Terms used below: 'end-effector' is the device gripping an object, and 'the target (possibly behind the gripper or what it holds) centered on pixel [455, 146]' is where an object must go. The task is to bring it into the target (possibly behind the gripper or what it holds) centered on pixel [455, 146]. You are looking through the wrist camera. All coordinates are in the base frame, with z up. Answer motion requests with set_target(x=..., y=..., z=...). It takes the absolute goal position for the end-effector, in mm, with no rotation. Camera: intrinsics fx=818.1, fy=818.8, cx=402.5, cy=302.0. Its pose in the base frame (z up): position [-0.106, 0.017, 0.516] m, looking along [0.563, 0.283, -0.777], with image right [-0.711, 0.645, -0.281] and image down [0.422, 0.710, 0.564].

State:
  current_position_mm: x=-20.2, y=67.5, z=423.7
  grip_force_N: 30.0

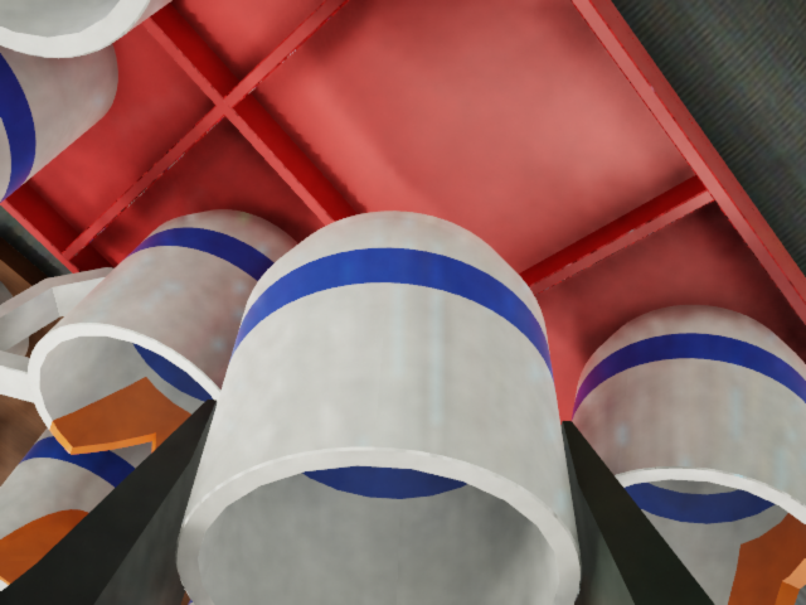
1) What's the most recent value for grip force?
30.0 N
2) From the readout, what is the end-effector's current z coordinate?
423.7
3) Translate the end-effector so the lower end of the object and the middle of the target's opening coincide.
set_target(x=-33.7, y=55.4, z=384.4)
